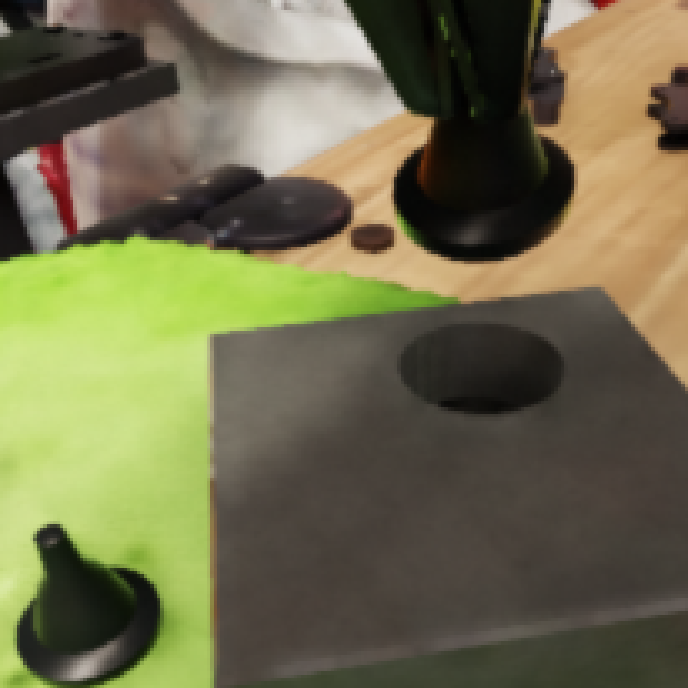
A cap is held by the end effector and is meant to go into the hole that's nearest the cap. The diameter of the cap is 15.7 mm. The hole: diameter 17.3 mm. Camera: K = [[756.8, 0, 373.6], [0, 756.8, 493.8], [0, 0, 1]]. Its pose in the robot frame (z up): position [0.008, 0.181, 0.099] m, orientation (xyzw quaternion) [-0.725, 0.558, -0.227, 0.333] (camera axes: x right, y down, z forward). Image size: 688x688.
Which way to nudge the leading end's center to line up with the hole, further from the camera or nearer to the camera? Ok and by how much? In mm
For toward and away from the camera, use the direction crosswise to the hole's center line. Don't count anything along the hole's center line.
Further, 1 mm
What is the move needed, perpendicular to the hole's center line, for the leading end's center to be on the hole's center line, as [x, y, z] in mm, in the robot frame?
[0.7, -0.6, 0.0]
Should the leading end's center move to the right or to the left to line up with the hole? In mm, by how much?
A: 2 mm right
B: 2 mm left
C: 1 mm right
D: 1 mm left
C
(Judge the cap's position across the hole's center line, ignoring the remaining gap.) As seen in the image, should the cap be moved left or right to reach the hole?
Right
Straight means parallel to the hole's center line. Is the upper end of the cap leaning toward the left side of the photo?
Yes
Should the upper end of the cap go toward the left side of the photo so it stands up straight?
No
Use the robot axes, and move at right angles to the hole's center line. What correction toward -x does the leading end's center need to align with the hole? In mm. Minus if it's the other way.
-1
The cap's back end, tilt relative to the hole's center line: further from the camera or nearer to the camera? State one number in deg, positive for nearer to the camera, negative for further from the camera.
17
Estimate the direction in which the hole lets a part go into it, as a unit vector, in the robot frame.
[0.00, 0.00, -1.00]
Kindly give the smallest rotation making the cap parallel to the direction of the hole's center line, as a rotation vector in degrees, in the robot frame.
[1, 17, 0]
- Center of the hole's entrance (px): [481, 364]
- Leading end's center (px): [482, 207]
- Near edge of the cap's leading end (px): [480, 270]
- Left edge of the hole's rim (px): [398, 361]
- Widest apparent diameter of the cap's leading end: 179 px
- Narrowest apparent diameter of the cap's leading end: 117 px
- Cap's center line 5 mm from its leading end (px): [481, 157]
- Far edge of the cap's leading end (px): [484, 151]
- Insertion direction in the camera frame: [0.04, 0.74, 0.67]
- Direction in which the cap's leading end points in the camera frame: [0.14, 0.51, 0.85]
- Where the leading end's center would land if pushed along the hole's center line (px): [474, 367]
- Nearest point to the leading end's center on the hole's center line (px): [490, 204]
